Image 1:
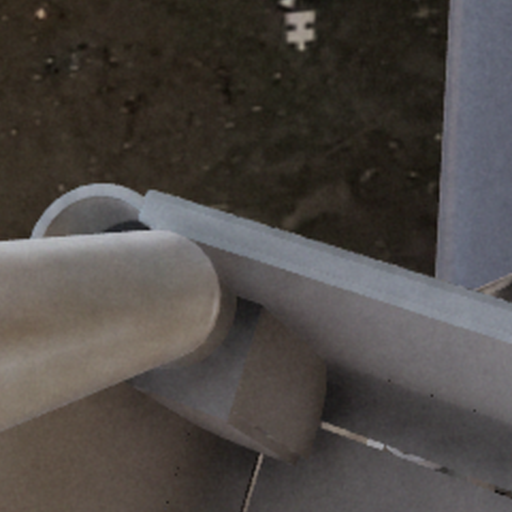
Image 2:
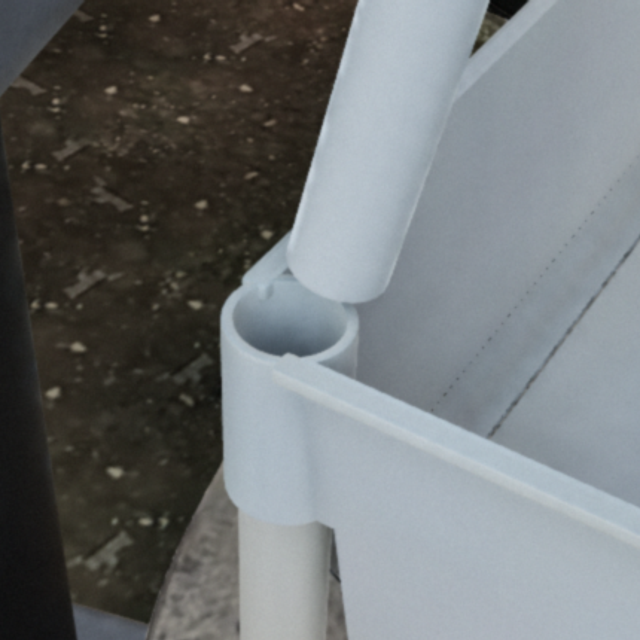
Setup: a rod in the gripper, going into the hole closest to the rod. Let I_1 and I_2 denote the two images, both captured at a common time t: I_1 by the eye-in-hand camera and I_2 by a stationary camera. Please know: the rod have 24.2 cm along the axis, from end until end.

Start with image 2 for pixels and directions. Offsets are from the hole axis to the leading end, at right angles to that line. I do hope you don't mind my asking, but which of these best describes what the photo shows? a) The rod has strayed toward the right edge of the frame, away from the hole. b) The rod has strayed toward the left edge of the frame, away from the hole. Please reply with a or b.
a
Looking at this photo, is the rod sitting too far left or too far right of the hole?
It's sitting too far right.
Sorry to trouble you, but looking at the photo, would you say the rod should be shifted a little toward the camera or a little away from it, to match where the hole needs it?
toward
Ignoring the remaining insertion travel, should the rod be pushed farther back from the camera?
No.
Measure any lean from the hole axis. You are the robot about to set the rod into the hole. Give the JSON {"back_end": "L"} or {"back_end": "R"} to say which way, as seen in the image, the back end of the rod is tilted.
{"back_end": "R"}
